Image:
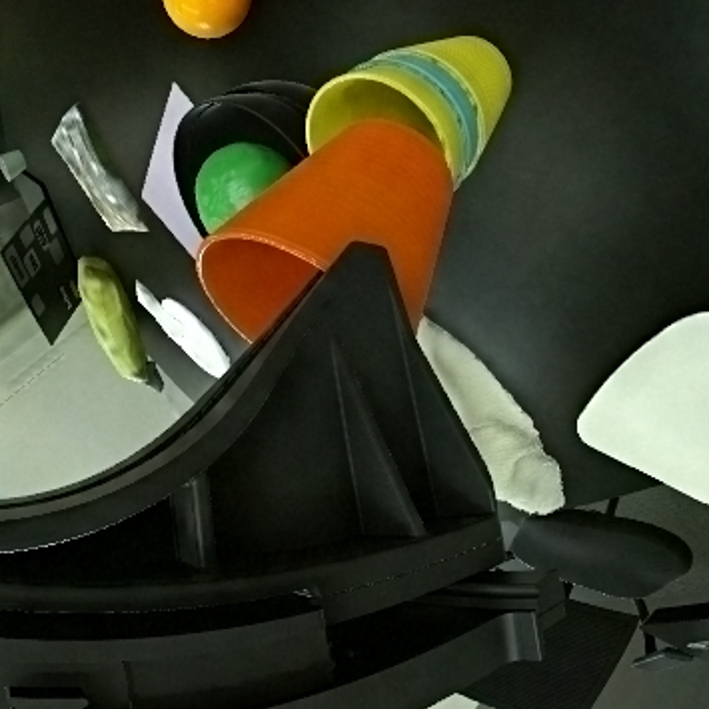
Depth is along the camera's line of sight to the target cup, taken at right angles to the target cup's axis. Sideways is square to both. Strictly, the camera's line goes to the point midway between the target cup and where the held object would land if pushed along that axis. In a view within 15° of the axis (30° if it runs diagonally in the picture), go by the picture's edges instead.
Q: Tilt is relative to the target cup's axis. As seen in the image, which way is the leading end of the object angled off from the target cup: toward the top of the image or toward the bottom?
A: top
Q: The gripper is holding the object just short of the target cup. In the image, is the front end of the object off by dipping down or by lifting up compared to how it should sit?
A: up
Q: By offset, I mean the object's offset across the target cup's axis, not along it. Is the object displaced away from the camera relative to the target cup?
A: No
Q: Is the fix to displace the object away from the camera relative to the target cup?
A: Yes
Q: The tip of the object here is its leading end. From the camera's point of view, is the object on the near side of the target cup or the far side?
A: The near side.
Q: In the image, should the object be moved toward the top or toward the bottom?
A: Top
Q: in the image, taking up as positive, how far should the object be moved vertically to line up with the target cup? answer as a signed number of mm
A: +11 mm
